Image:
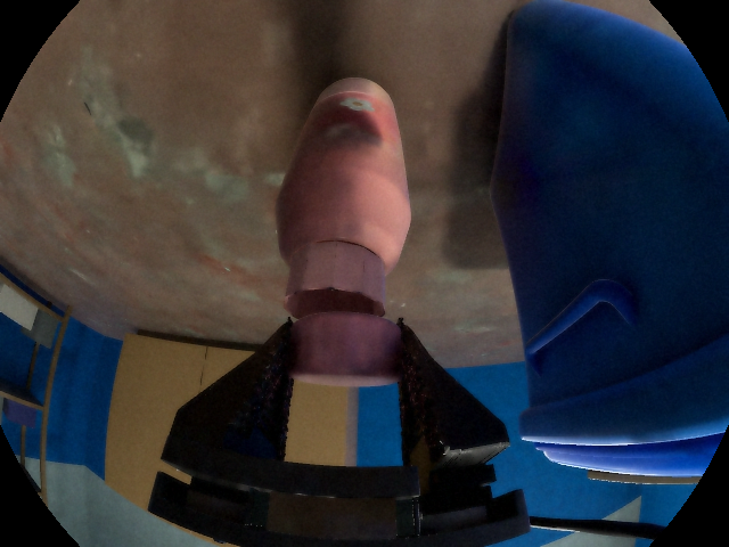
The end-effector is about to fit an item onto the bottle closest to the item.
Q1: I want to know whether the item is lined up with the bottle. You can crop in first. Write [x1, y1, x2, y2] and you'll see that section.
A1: [250, 230, 480, 460]
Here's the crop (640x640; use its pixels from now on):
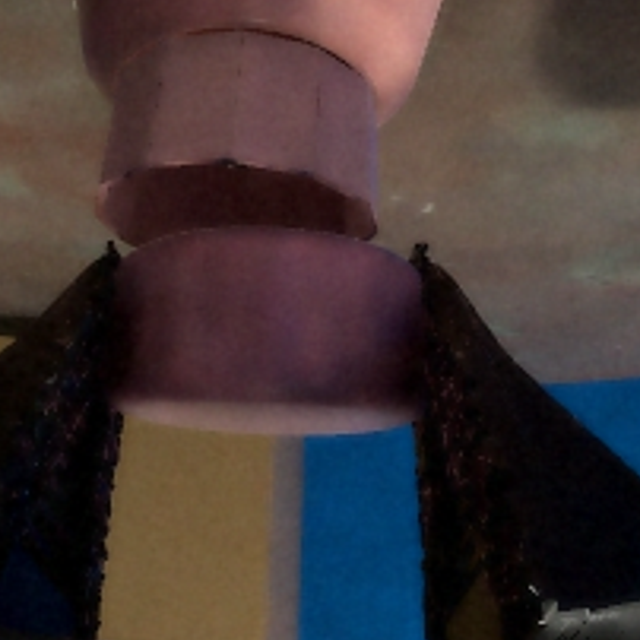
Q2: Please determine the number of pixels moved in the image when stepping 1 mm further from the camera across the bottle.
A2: 2.3
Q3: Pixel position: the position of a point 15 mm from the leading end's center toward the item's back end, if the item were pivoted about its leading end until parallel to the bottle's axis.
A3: (266, 358)
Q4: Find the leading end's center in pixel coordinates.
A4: (270, 276)
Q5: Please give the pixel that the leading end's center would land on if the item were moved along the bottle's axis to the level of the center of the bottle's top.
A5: (271, 249)
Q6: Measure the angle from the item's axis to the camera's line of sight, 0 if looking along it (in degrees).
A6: 73
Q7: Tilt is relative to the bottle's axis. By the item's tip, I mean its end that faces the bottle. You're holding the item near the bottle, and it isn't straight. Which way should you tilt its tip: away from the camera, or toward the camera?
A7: away
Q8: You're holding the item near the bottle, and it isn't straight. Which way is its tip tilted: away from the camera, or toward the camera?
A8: toward
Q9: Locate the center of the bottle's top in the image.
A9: (234, 224)
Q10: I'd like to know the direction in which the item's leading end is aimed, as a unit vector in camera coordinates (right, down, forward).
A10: [0.01, -0.87, 0.49]
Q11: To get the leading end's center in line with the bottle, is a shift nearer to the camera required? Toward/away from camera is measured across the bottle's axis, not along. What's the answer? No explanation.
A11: yes
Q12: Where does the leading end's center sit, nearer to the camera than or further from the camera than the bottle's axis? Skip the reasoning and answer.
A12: further
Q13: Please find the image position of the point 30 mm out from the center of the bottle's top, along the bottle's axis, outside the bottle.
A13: (221, 404)
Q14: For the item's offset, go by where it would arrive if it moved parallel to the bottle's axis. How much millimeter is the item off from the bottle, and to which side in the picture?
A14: 7 mm to the right
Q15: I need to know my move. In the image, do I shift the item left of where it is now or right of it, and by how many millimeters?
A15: Left of it, 7 mm
